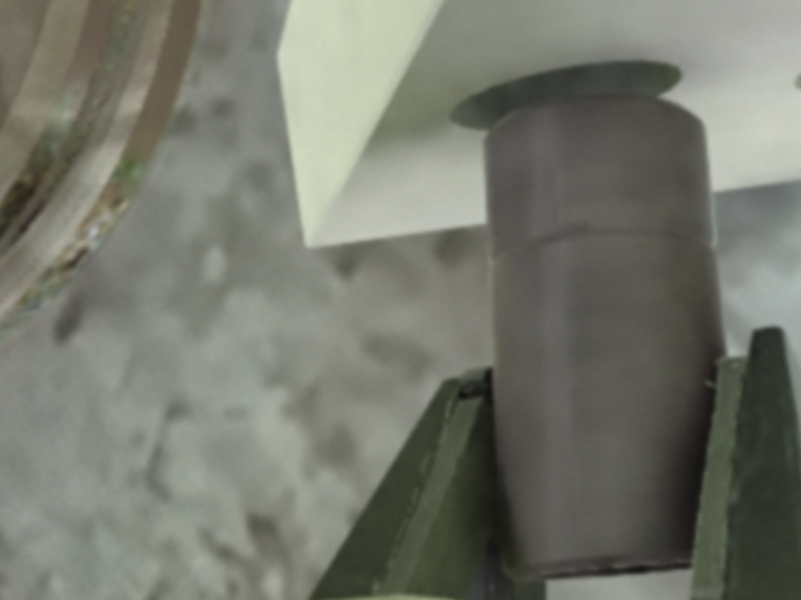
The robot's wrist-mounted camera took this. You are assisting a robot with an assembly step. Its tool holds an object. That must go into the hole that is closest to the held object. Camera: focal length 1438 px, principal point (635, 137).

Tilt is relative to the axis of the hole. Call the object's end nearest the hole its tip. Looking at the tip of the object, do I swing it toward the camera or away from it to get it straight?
Toward
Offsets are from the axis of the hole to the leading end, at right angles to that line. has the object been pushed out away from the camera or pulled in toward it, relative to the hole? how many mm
pulled in toward the camera, 2.3 mm
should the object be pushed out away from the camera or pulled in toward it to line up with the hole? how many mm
pushed out away from the camera, 2.3 mm
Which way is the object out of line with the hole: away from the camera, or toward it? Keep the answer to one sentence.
It is out of line toward the camera.
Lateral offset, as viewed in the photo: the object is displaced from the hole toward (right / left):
Right
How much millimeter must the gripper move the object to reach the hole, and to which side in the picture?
2.1 mm to the left
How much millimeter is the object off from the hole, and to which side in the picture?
2.1 mm to the right
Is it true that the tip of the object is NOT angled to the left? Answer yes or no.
yes
